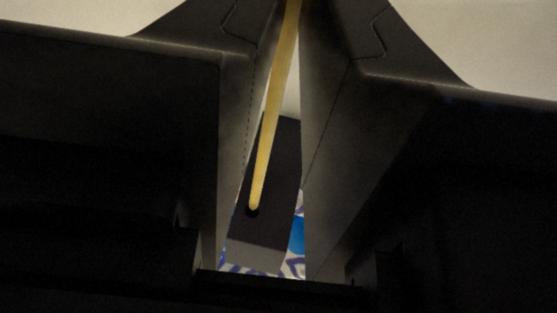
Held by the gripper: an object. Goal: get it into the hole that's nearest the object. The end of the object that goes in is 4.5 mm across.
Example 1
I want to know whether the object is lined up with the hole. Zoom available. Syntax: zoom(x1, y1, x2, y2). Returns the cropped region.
zoom(200, 150, 300, 250)
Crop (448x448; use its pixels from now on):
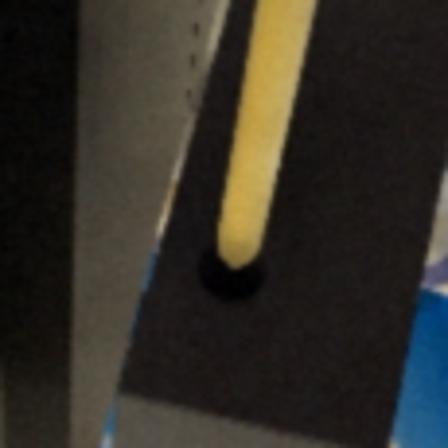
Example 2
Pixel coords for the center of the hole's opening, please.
(232, 269)
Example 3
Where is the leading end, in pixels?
(235, 261)
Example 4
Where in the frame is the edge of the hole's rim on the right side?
(265, 275)
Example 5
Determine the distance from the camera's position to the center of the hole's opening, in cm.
20.7 cm
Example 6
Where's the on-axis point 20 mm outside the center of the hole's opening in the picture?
(247, 179)
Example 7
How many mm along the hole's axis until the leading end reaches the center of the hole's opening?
1.1 mm
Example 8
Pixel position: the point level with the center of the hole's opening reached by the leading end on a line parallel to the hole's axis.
(234, 265)
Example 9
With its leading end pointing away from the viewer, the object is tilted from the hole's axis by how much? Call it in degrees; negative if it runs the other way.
+5
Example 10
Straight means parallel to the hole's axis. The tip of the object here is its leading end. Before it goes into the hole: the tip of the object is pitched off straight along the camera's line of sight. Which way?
Away from the lens
